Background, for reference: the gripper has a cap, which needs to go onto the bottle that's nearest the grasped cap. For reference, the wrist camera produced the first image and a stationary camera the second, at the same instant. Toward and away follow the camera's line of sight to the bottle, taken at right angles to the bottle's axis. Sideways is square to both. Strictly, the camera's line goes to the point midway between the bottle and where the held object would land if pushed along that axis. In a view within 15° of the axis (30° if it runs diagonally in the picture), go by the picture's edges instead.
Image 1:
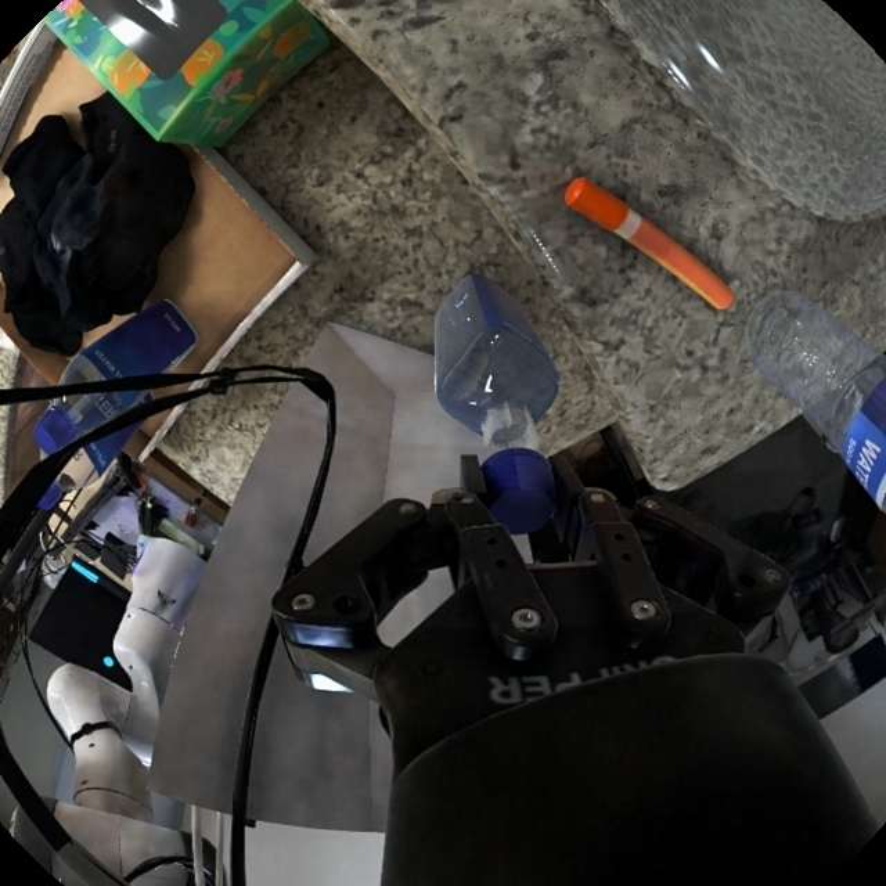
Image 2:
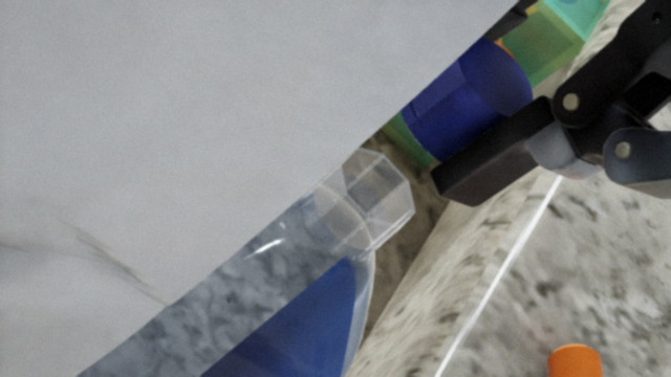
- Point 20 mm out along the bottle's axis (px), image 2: [421, 147]
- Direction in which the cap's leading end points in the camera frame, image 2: [-0.61, 0.53, 0.59]
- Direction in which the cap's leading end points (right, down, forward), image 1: [0.01, -0.60, 0.80]
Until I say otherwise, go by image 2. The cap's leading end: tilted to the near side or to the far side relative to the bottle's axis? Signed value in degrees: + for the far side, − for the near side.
-2.5
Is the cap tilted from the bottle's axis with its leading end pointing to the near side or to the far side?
Near side
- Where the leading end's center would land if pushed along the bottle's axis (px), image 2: [382, 176]
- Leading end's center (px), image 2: [442, 122]
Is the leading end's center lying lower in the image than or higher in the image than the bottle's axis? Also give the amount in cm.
0.12 cm higher
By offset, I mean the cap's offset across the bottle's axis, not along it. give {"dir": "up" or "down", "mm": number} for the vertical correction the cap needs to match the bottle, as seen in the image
{"dir": "down", "mm": 1.2}
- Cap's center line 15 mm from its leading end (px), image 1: [518, 501]
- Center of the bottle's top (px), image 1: [512, 443]
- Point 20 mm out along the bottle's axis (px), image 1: [518, 472]
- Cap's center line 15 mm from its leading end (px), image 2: [479, 91]
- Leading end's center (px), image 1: [514, 476]
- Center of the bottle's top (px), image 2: [376, 187]
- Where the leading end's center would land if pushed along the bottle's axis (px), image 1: [506, 437]
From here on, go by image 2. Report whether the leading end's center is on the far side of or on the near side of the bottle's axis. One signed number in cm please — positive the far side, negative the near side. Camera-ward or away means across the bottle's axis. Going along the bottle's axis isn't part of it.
0.51
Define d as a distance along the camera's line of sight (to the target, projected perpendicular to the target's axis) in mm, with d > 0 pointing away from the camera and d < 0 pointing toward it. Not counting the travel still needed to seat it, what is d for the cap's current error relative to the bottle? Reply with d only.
5.1
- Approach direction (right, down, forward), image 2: [-0.58, 0.52, 0.63]
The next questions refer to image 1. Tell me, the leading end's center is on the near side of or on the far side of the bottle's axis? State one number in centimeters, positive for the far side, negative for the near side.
-0.47
